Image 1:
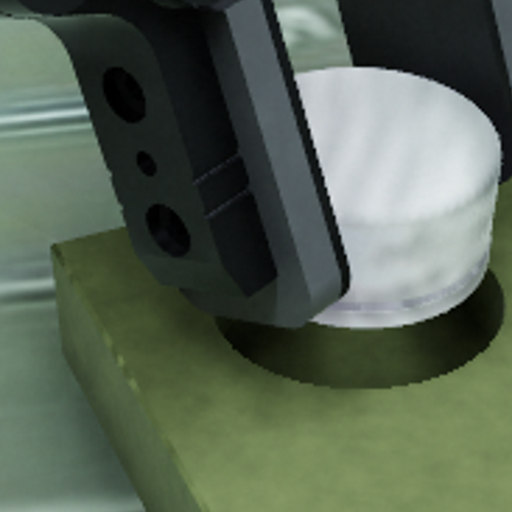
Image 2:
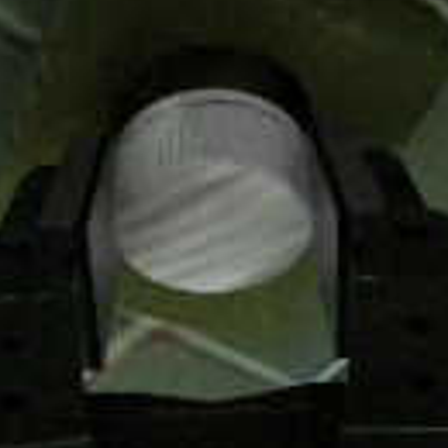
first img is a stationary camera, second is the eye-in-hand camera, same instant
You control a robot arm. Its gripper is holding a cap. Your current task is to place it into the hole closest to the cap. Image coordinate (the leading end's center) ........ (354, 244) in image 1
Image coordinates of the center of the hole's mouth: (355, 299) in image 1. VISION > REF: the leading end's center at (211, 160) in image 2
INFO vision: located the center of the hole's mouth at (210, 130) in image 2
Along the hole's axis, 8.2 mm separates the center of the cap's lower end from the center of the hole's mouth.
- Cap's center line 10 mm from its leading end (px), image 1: (359, 177)
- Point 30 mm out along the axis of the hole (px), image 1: (356, 85)
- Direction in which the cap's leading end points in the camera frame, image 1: [0.06, 0.80, 0.60]
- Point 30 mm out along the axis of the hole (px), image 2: (217, 255)
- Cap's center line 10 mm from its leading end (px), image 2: (212, 205)
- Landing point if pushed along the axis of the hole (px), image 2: (209, 129)
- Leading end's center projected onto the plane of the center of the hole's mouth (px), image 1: (354, 299)
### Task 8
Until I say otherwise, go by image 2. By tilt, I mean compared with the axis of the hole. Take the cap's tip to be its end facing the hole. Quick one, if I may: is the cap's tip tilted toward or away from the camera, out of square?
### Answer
Toward
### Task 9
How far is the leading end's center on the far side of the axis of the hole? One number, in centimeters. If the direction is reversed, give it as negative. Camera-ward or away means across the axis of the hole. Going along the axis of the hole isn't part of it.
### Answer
-0.02
